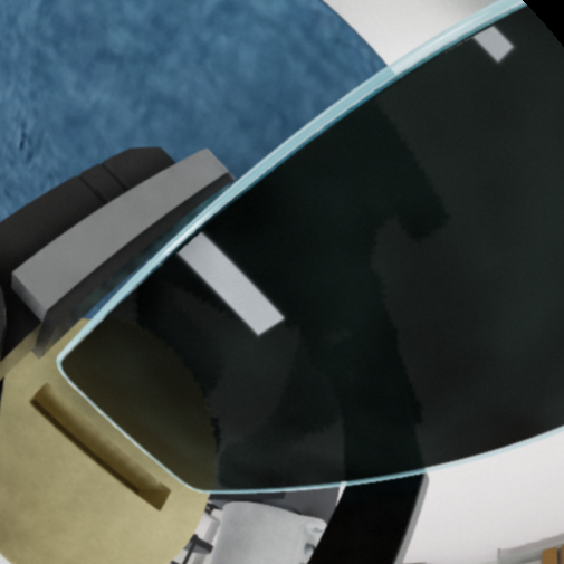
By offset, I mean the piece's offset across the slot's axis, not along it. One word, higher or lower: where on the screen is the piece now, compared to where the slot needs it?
higher
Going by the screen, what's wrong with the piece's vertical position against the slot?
It's high
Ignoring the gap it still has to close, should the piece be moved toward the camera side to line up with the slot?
Yes
